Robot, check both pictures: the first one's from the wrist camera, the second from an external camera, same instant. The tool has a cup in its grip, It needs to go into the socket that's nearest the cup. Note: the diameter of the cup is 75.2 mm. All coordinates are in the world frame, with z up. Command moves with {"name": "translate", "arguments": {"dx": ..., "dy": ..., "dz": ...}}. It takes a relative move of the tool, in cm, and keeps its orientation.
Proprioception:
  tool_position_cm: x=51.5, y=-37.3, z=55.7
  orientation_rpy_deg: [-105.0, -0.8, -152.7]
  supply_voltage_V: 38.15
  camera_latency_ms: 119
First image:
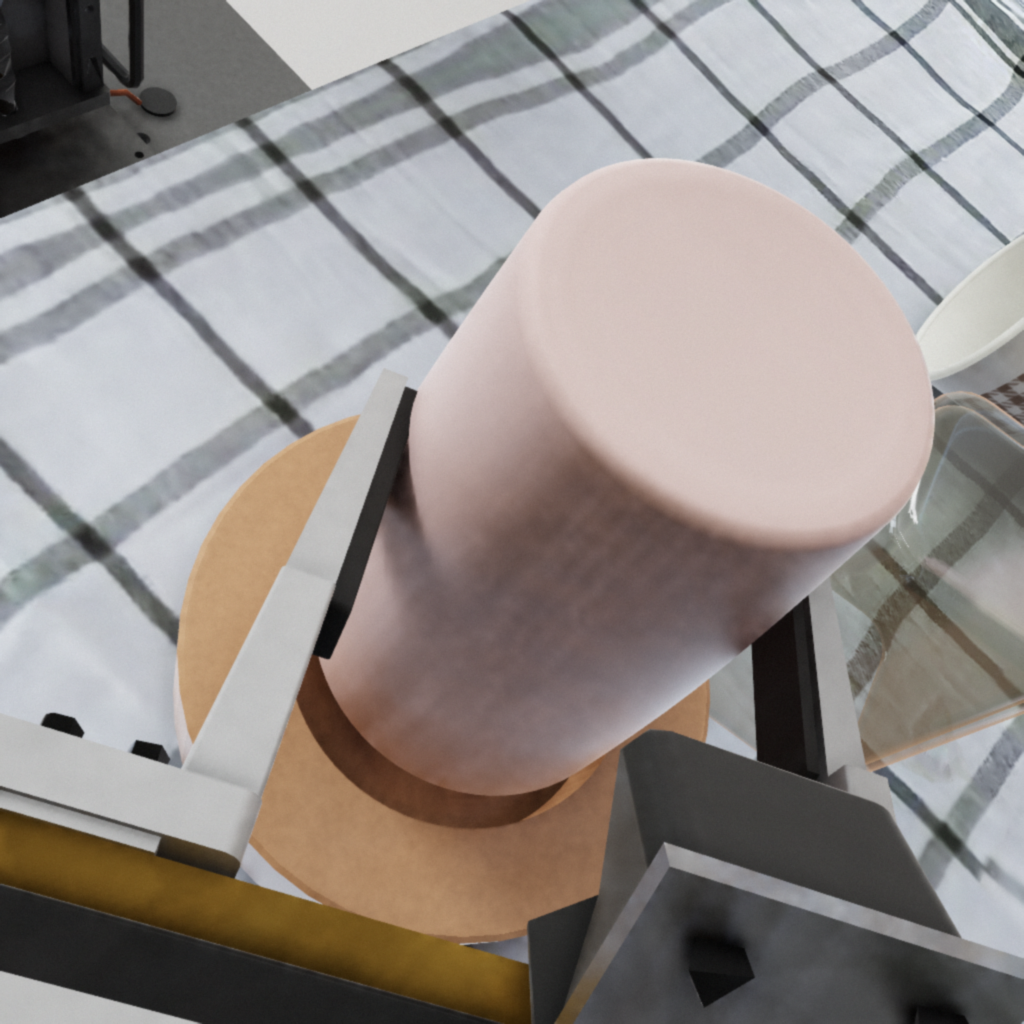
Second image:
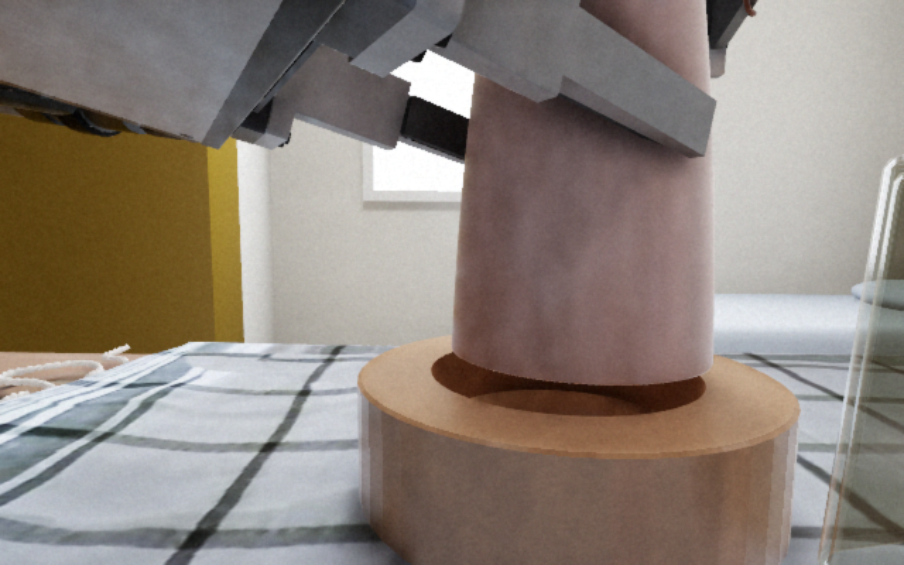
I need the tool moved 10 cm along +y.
{"name": "translate", "arguments": {"dx": 0.0, "dy": 10.0, "dz": 0.0}}
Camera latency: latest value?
119 ms
